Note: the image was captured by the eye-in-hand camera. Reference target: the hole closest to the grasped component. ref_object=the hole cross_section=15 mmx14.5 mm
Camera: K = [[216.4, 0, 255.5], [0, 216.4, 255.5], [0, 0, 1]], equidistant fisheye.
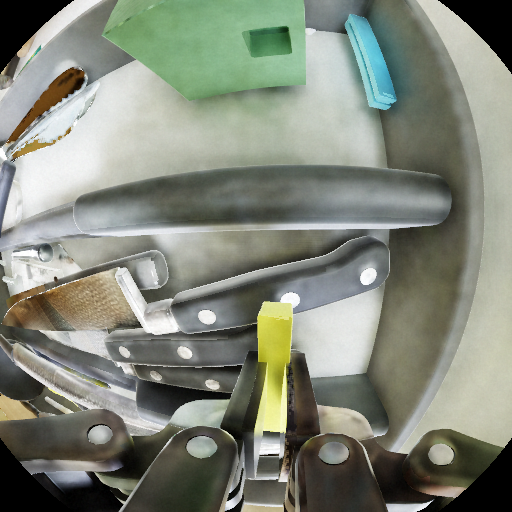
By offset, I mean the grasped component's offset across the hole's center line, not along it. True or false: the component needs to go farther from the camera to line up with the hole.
True

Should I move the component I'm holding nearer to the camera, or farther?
I should move it farther.

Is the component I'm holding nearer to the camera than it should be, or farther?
It's nearer than it should be.

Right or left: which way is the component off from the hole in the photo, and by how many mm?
Left, 1 mm

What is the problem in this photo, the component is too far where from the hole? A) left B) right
A
